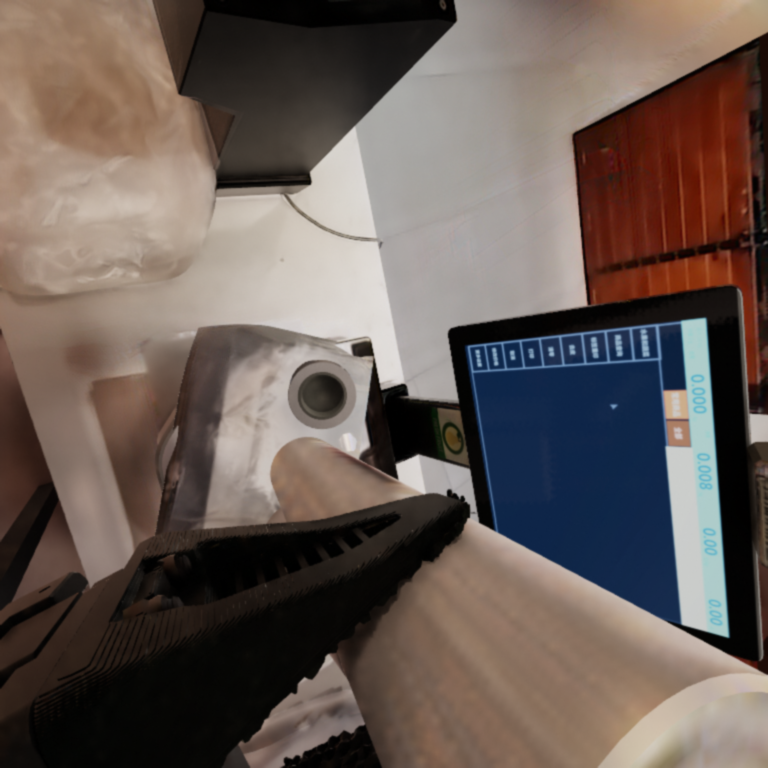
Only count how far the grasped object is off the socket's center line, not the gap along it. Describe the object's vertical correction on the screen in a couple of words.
Move it up
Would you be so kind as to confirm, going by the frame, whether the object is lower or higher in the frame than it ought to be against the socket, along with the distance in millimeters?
Lower, 22.4 mm
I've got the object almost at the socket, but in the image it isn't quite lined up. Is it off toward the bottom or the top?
bottom
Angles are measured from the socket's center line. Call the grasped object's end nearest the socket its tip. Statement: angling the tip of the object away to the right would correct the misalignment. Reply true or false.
true
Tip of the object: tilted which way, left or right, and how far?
11° to the left
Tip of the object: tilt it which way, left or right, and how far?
11° to the right
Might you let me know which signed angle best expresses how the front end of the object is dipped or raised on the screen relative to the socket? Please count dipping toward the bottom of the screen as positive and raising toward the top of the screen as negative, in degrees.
+8°
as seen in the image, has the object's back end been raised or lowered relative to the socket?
it's been raised.
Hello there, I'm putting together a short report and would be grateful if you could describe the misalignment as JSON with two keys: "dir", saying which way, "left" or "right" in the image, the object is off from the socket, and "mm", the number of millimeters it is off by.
{"dir": "left", "mm": 13.7}
